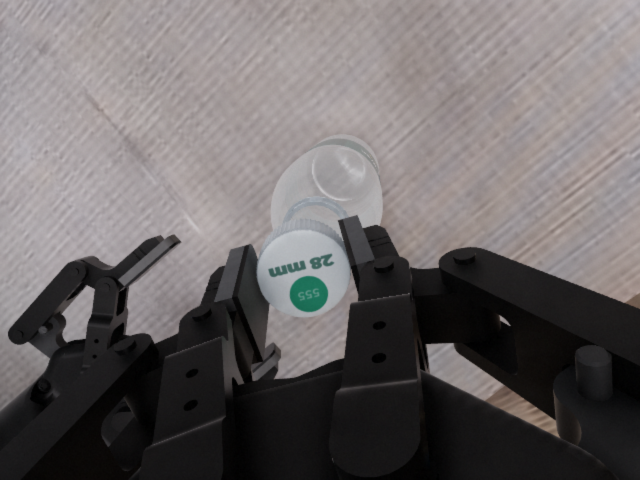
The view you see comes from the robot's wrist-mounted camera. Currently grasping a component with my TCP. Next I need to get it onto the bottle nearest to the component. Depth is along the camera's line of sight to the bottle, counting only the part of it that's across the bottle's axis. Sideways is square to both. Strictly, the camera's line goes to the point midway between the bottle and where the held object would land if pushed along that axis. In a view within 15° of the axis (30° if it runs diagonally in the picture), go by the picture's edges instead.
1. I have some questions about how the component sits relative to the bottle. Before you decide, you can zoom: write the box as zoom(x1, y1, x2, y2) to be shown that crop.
zoom(250, 140, 420, 310)
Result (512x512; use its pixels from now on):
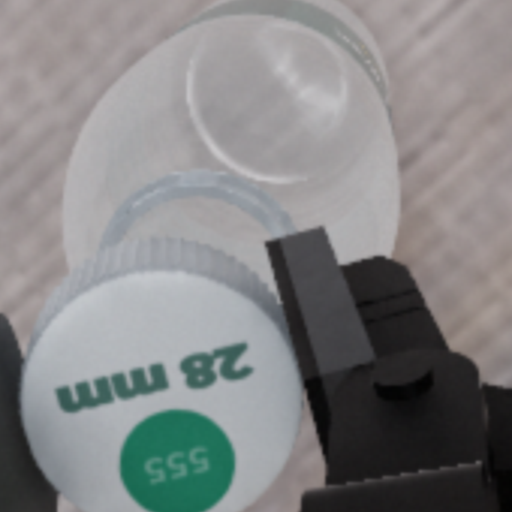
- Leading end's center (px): (163, 367)
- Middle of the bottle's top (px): (188, 307)
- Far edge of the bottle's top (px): (149, 388)
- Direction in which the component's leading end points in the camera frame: [-0.01, -0.24, 0.97]
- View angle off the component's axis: 17 deg
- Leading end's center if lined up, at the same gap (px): (152, 381)
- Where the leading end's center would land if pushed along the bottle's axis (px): (197, 295)
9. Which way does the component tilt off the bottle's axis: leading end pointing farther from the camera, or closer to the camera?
Farther
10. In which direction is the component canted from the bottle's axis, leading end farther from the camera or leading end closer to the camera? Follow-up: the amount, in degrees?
Farther, 3 deg
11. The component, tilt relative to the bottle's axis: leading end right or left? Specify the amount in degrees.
Left, 6 deg
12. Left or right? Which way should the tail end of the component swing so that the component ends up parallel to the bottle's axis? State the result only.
Left
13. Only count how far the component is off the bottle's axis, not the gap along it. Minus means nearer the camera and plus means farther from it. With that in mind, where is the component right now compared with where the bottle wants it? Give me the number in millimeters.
-2.1 mm
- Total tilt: 7 deg
